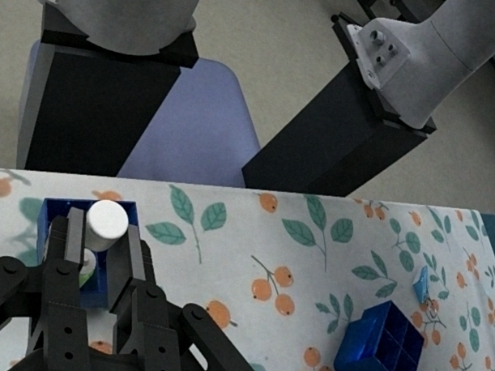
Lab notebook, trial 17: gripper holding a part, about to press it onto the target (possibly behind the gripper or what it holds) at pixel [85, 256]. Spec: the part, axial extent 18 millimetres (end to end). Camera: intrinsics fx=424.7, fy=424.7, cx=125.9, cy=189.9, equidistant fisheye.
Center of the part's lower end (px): (96, 233)
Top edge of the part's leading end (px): (96, 215)
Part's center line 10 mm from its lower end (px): (102, 225)
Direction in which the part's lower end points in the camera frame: [-0.36, 0.42, 0.83]
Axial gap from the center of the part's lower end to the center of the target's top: 36.5 mm
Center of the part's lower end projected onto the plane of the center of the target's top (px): (78, 258)
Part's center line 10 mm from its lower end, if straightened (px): (102, 224)
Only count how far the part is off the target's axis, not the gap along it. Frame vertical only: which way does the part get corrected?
Toward the top
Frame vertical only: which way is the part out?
Toward the bottom
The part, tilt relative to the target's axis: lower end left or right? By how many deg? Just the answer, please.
2.2° left
